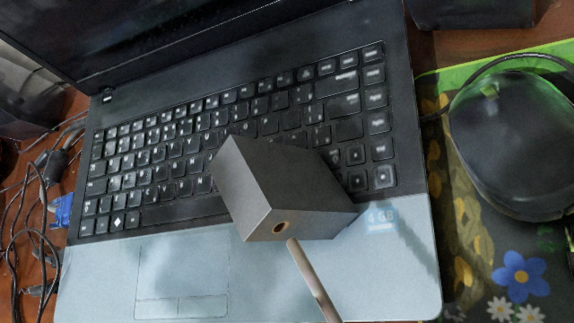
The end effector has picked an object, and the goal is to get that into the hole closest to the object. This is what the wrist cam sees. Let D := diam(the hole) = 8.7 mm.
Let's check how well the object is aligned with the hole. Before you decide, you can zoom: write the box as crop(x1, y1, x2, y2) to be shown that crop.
crop(250, 210, 360, 320)
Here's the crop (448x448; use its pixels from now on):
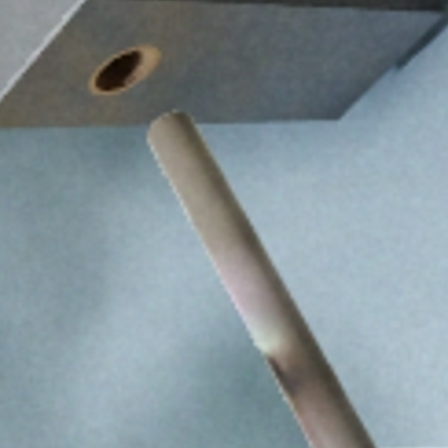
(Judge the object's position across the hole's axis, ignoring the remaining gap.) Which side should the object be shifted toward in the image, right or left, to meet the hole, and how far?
Left, 1.5 mm
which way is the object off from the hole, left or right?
right
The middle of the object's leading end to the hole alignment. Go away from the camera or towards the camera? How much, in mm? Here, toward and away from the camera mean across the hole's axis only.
4.3 mm away
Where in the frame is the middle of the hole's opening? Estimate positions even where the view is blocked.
(124, 70)
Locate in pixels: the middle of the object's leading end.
(166, 121)
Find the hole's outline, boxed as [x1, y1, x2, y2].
[95, 49, 153, 90]
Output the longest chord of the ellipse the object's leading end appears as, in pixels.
51
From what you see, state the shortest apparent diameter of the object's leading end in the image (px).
22
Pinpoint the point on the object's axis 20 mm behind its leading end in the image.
(238, 253)
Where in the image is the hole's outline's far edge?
(131, 83)
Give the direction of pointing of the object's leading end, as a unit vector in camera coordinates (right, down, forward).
[-0.43, -0.70, 0.56]
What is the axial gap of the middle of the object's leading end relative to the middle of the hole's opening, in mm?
11.4
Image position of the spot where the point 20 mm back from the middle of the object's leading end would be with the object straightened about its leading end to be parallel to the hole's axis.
(239, 253)
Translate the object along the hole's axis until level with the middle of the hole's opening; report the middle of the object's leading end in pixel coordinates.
(127, 52)
